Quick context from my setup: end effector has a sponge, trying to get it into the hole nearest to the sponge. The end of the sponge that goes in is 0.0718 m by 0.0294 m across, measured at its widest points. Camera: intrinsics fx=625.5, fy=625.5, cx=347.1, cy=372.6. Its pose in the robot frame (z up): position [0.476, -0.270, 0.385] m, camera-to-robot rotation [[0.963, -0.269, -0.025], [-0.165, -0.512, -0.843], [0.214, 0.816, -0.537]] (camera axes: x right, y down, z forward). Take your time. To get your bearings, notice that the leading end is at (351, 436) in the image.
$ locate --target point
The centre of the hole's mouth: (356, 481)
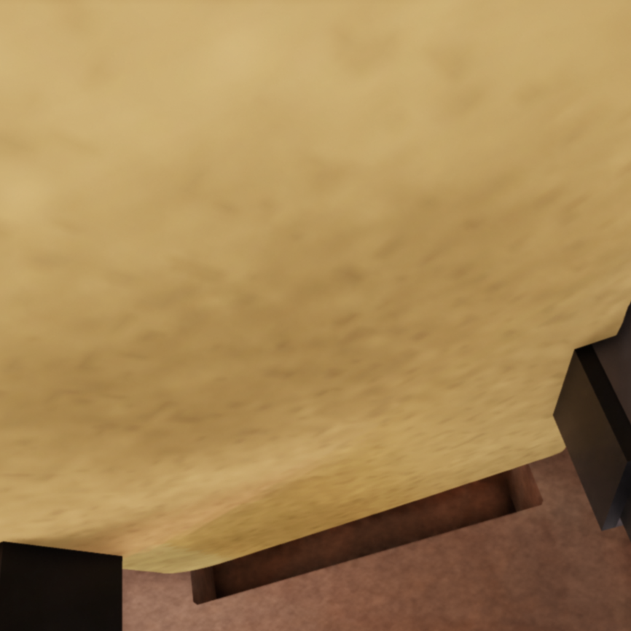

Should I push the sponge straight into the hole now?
Not yet. Swing the sponge's back end 10 deg to the right and 11 deg further from the camera, pivoting on its leading end. Then push it straight in.

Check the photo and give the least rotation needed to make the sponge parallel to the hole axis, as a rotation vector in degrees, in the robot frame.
[-10, 1, -11]

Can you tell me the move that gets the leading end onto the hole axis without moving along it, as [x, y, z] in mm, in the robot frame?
[-0.2, 0.0, 0.1]

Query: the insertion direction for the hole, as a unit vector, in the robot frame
[-0.10, -0.99, 0.00]

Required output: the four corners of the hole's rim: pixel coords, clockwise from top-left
(175, 463), (493, 378), (551, 501), (194, 605)

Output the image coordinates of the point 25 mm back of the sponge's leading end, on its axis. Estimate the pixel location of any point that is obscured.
(317, 395)

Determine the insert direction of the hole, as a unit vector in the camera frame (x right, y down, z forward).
[0.06, 0.54, 0.84]

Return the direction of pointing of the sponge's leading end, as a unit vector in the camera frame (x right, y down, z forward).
[0.20, 0.34, 0.92]

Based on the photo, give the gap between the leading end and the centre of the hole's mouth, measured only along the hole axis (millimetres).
21

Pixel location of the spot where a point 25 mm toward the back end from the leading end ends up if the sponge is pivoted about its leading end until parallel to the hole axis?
(341, 360)

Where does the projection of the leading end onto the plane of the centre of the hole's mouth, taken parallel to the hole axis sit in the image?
(357, 481)
